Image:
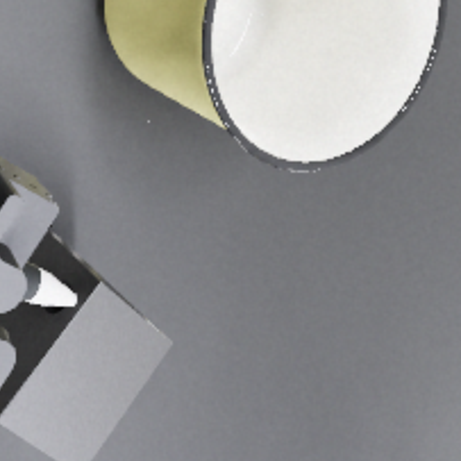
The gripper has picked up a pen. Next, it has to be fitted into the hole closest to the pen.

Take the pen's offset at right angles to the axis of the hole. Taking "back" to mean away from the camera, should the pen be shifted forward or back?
back

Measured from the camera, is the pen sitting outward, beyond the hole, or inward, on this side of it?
Inward

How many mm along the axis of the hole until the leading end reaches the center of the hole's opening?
1.4 mm

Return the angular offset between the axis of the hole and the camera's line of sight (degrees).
52°

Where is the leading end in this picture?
[73, 300]

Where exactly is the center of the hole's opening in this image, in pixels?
[57, 296]

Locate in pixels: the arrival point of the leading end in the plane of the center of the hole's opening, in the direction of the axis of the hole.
[75, 302]
